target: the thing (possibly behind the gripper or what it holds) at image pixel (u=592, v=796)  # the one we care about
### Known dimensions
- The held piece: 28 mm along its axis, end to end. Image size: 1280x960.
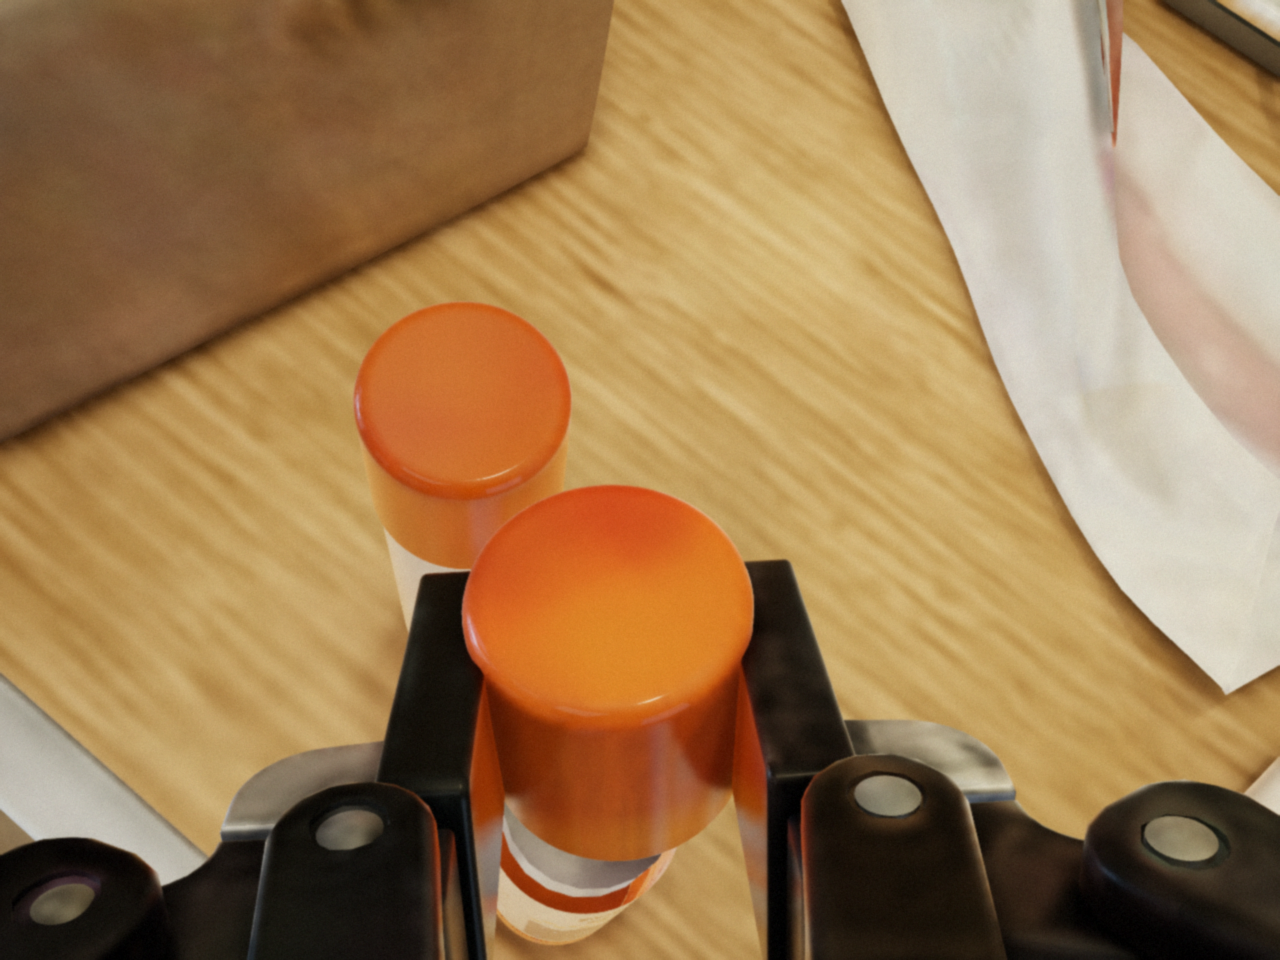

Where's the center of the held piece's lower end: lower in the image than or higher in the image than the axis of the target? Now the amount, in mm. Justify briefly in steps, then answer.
Bottom at (617, 741), target at (592, 796)
Gap along the axis ≈ 23.5 mm
Pushed straight on, it lands at (600, 778)
Its miss has a component of 18.2 px toward the top of the picture
Scale that way ≈ 8.46 px/mm
Offset = 18.2 / 8.46 = 2.2 mm
So: higher, 2.2 mm

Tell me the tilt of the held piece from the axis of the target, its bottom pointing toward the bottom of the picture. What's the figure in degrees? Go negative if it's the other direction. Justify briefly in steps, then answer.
Bottom at (617, 741)
20 mm back along its center line: (612, 638)
If it were straight, that would be at (637, 700)
The difference has a component of 64.2 px toward the top of the picture
At about 10.67 px/mm, that's 64.2 / 10.67 = 6.0 mm
Its tail end leans asin(6.0 / 20) = 17° that way, so its bottom points toward the bottom of the picture
So: +17

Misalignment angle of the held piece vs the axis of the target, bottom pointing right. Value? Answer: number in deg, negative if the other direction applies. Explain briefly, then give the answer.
Bottom at (617, 741)
20 mm back along its center line: (612, 638)
If it were straight, that would be at (637, 700)
The difference has a component of 24.5 px left
At about 10.84 px/mm, that's 24.5 / 10.84 = 2.3 mm
Its tail end leans asin(2.3 / 20) = 7° that way, so its bottom points right
So: +7

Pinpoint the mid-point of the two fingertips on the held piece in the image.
(611, 648)

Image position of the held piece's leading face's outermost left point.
(490, 746)

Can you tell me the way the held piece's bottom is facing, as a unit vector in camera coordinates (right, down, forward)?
[0.01, 0.63, 0.78]

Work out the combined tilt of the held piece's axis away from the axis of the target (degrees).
19 deg
